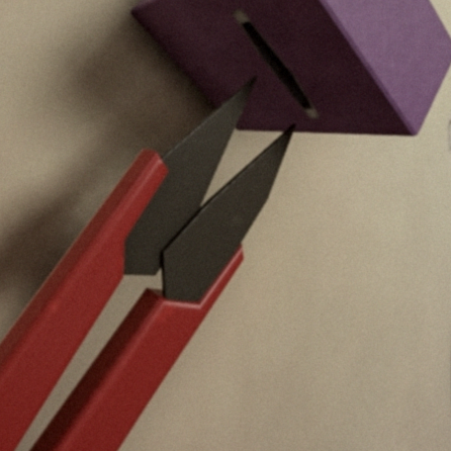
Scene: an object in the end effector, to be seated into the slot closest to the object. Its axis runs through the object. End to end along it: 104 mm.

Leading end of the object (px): (276, 100)
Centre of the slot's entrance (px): (279, 68)
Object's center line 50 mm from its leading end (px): (81, 382)
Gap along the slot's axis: 3.7 mm
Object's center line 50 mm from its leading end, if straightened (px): (84, 384)
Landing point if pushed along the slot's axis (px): (286, 85)
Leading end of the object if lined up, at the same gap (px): (268, 83)
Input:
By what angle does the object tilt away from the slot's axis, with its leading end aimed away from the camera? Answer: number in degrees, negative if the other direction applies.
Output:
0
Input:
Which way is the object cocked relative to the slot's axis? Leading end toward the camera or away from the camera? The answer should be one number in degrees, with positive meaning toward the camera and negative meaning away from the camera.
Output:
0
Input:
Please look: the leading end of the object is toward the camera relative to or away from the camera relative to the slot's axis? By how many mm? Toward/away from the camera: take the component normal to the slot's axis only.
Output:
Away, 3.5 mm
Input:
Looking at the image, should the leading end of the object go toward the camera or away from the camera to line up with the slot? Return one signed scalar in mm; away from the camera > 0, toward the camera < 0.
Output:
-3.5
